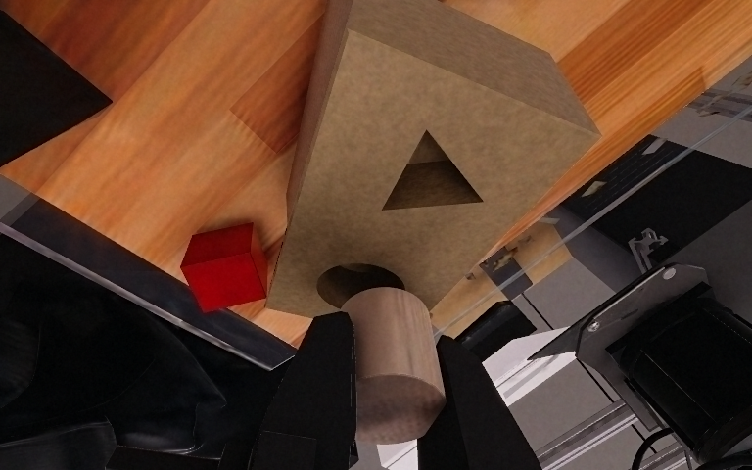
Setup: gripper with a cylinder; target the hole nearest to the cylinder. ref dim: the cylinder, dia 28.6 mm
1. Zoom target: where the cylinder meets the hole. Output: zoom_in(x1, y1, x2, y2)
zoom_in(200, 180, 490, 470)
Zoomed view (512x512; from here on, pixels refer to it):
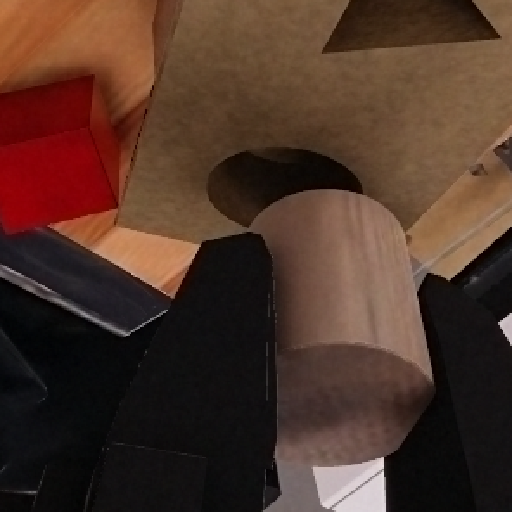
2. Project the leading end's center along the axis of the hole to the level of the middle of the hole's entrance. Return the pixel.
[326, 195]
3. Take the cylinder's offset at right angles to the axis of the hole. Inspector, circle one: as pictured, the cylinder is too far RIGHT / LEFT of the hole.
Right
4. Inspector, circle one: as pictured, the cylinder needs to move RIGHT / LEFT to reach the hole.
Left
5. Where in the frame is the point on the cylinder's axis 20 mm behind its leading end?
[329, 348]
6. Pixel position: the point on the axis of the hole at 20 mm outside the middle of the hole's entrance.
[276, 296]
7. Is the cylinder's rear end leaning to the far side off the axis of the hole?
No
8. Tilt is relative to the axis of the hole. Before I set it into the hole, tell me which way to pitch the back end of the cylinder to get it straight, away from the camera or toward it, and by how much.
Away from the camera by 16.4°
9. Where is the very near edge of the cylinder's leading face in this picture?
[328, 187]
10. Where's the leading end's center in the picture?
[324, 250]
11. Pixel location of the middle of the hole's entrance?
[284, 195]
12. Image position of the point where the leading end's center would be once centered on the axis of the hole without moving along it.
[280, 249]
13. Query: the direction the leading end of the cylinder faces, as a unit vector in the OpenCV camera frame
[-0.02, -0.53, 0.85]
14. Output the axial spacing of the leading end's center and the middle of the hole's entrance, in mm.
11.3
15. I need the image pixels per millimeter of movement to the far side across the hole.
2.9
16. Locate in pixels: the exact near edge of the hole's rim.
[285, 147]
